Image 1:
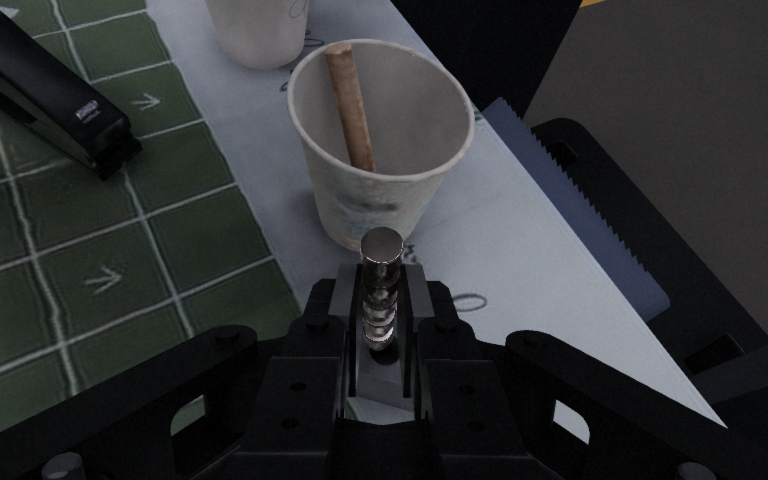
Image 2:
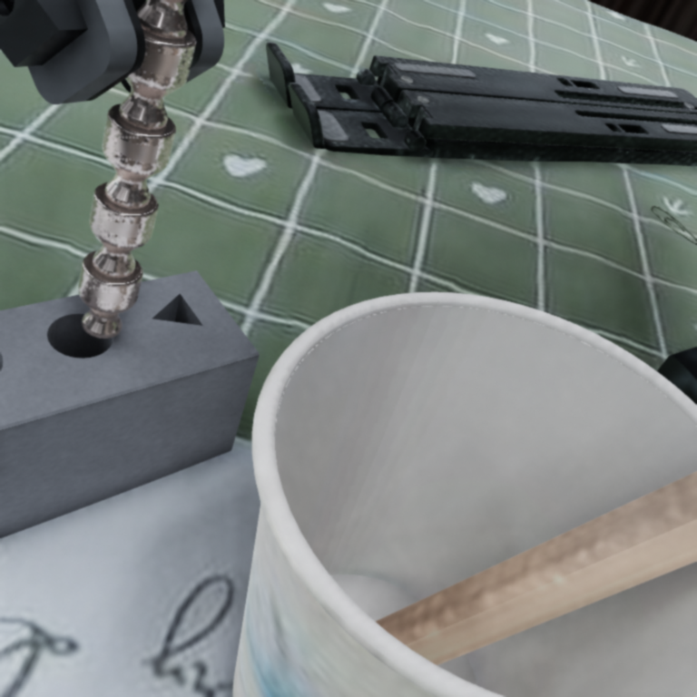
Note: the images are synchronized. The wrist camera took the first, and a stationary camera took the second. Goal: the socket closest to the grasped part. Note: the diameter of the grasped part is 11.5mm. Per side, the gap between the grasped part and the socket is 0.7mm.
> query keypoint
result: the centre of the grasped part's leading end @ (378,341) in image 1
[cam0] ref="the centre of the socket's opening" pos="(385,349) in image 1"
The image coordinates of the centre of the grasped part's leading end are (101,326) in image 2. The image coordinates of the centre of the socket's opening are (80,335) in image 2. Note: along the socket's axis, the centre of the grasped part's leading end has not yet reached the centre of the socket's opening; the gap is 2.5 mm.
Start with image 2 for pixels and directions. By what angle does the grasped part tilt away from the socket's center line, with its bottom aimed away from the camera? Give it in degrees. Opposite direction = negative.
-4
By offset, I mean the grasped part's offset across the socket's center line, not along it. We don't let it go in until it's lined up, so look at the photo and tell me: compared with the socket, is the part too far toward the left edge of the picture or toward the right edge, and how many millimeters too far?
Toward the right edge, 3.9 mm
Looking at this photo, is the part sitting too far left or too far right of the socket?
It's sitting too far right.
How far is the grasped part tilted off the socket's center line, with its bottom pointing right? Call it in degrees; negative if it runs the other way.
-4
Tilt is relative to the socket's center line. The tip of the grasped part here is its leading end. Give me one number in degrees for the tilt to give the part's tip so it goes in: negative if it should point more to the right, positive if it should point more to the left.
-4°
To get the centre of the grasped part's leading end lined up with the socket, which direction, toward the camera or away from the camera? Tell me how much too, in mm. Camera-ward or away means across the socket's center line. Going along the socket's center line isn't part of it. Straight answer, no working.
toward, 0.5 mm
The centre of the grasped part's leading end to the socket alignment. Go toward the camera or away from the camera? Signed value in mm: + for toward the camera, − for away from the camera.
0.5
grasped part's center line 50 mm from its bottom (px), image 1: (380,289)
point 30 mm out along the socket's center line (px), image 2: (89,218)
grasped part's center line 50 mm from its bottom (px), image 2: (145,104)
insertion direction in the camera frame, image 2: [-0.28, 0.70, 0.66]
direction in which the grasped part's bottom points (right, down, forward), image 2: [-0.34, 0.73, 0.59]
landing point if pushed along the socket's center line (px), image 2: (100,335)
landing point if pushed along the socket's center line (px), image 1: (377,343)
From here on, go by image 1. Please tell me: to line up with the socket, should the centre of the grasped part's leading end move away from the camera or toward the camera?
toward
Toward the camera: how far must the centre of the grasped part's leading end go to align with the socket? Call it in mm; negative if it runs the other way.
0.9
